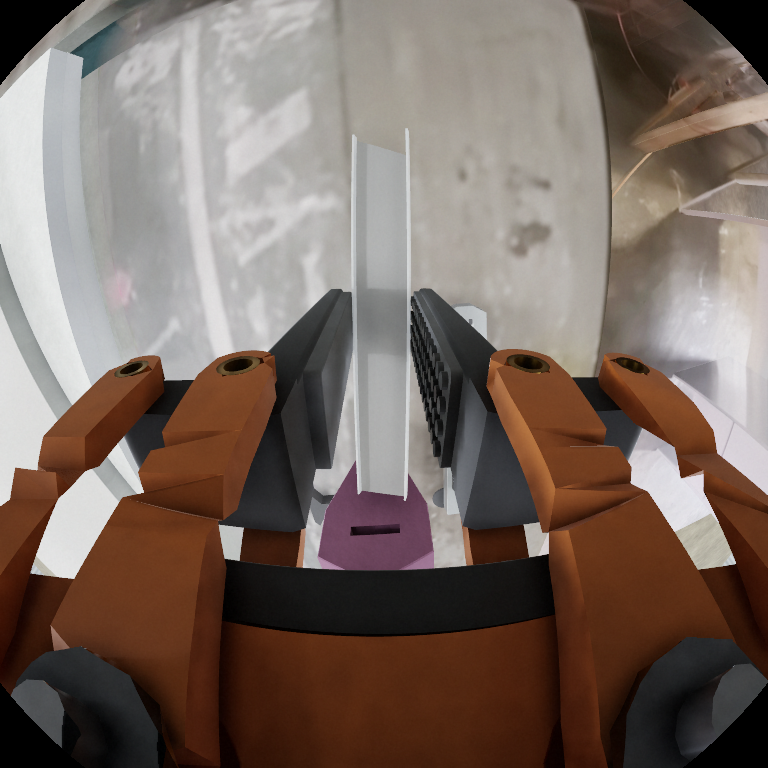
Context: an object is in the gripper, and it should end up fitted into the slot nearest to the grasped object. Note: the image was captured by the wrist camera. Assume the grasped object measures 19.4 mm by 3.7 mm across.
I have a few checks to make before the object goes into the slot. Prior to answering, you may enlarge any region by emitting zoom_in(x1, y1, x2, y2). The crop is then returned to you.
zoom_in(240, 270, 530, 560)
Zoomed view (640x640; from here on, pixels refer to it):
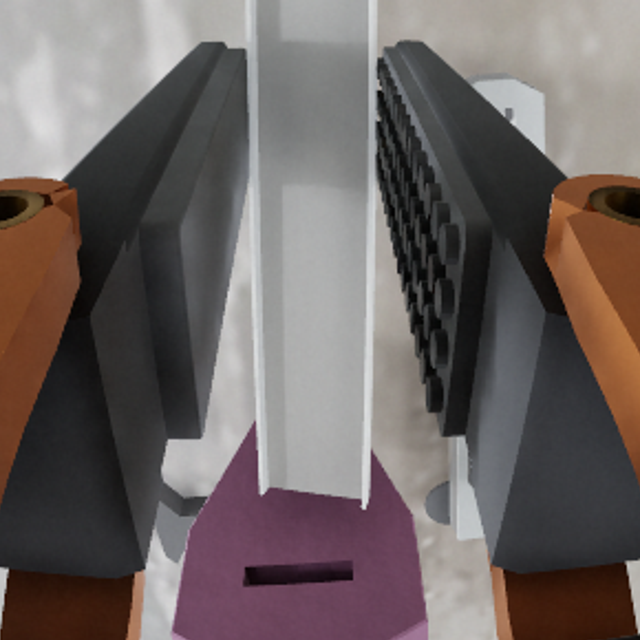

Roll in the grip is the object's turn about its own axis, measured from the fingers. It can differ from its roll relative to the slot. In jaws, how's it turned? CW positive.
+14.8°

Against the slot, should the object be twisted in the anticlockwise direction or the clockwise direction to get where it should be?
anticlockwise

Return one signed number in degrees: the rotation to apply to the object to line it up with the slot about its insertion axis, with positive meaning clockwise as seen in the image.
-13.6

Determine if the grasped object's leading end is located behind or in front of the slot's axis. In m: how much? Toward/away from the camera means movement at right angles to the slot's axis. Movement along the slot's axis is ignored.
Behind, 0.0045 m

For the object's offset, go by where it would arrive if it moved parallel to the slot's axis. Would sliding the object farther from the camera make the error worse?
Yes

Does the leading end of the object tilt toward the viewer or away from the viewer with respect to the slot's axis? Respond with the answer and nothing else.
Toward

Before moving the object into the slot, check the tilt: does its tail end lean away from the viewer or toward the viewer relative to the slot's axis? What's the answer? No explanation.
Away

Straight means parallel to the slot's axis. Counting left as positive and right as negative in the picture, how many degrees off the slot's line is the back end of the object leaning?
-7.1°

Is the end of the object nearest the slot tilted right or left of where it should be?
left

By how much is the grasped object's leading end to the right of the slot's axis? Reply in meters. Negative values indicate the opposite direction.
0.0055

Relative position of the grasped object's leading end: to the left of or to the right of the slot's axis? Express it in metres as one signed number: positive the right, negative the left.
0.0055

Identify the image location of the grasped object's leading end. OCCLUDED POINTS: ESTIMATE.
(314, 496)

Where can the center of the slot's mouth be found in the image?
(298, 573)

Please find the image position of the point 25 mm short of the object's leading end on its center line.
(313, 371)

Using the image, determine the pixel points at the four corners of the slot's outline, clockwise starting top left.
(244, 566), (352, 560), (353, 580), (243, 586)

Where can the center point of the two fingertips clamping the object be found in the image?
(311, 113)

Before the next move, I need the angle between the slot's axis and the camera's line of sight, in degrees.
39.7 deg

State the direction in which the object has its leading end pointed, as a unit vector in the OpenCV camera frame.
[0.00, 0.96, 0.26]

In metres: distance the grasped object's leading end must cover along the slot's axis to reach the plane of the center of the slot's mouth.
0.0156 m

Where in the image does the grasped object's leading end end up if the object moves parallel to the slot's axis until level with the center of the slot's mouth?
(323, 551)

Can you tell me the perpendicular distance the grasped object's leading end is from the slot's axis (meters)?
0.0071 m
